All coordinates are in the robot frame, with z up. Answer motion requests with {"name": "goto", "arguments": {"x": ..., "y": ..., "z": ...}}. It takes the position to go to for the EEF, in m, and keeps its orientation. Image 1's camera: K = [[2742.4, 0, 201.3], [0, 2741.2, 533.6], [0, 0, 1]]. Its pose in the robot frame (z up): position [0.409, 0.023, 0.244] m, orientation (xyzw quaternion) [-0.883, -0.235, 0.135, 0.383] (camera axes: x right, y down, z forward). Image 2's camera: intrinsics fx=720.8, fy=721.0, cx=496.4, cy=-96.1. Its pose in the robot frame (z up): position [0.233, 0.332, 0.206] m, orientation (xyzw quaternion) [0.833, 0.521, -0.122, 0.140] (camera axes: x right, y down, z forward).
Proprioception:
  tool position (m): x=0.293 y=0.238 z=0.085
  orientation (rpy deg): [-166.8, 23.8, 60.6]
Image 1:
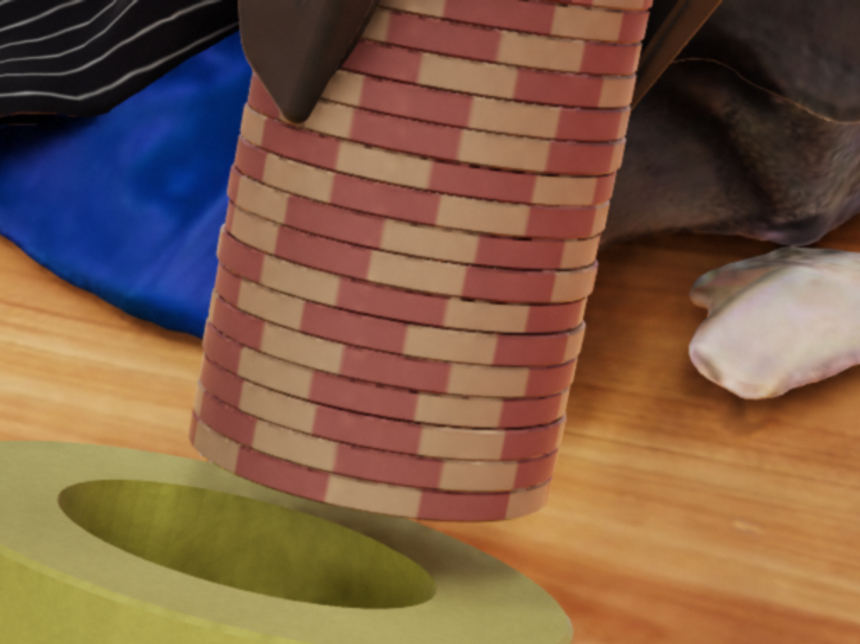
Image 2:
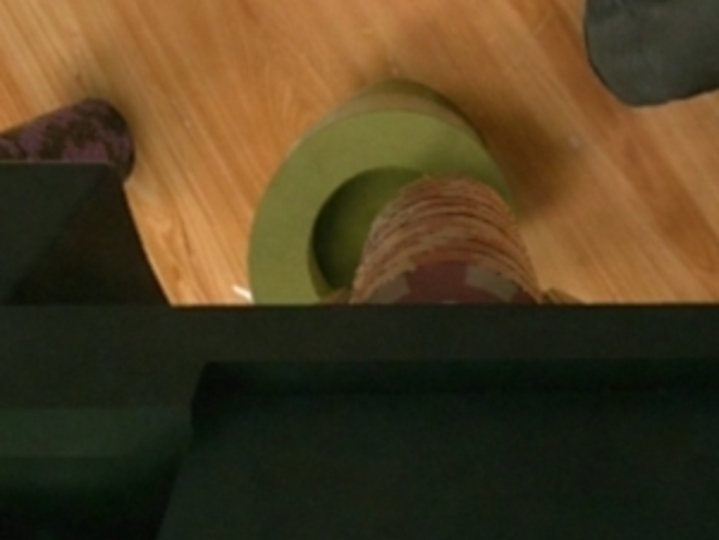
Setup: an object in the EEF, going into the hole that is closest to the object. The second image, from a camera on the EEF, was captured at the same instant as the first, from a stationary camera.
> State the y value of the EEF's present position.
0.238
